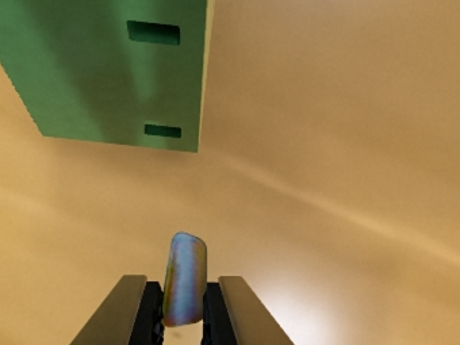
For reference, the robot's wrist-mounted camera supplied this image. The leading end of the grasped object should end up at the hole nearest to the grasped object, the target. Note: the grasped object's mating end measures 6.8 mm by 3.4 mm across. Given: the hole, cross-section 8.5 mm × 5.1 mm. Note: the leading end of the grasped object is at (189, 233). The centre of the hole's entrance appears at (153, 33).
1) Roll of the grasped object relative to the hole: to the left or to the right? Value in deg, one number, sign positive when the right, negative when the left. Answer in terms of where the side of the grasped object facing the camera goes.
8

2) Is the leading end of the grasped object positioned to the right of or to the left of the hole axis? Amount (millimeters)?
Right, 9.0 mm

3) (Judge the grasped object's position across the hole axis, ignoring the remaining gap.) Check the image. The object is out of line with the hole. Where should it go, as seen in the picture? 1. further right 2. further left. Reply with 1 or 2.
2

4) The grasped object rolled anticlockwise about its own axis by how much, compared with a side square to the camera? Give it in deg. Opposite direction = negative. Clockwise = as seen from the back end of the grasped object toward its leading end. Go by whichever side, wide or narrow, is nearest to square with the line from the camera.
-7

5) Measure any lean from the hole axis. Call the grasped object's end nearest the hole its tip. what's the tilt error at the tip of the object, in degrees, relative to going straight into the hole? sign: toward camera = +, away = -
+7°

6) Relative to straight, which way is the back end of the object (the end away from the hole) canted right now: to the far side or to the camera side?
Far side

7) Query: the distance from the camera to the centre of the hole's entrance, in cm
10.2 cm

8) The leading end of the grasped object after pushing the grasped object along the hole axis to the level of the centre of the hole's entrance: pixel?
(209, 41)

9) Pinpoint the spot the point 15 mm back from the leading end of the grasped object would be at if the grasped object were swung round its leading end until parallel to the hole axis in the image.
(179, 326)

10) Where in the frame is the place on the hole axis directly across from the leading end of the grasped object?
(132, 226)

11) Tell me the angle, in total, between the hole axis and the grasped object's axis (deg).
7 degrees
